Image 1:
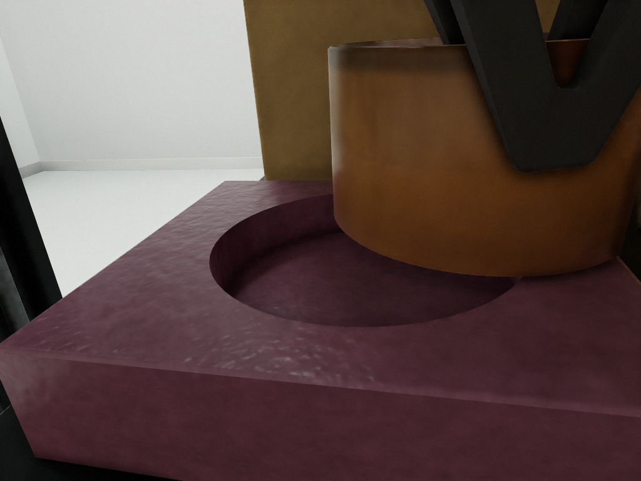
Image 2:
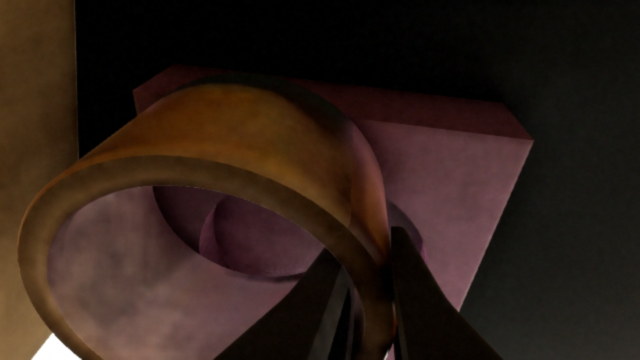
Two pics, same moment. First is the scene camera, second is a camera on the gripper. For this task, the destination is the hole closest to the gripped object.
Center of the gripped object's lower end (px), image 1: (471, 209)
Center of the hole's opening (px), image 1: (363, 238)
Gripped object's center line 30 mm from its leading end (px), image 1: (481, 108)
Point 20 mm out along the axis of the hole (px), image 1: (361, 168)
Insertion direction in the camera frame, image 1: [0.07, 0.91, 0.40]
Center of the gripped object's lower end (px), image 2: (256, 199)
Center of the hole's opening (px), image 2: (310, 269)
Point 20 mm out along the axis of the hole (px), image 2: (303, 314)
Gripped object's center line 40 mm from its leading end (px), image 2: (217, 292)
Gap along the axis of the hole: 1.4 mm
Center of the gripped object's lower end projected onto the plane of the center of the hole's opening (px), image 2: (257, 196)
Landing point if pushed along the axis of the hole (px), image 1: (470, 214)
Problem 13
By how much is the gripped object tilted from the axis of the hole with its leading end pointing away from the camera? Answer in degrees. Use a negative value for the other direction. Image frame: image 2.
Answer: 1
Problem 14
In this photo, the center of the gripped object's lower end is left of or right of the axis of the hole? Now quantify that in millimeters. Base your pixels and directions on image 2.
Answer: Left, 25.0 mm
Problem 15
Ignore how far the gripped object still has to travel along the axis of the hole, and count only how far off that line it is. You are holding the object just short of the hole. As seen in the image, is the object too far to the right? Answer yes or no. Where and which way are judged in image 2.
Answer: No
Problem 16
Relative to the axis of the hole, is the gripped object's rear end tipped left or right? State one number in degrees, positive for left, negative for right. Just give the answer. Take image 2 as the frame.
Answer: -1
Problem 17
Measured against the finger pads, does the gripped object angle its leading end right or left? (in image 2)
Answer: Left
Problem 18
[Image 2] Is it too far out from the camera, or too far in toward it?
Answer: Too far in toward the camera, 26.6 mm.
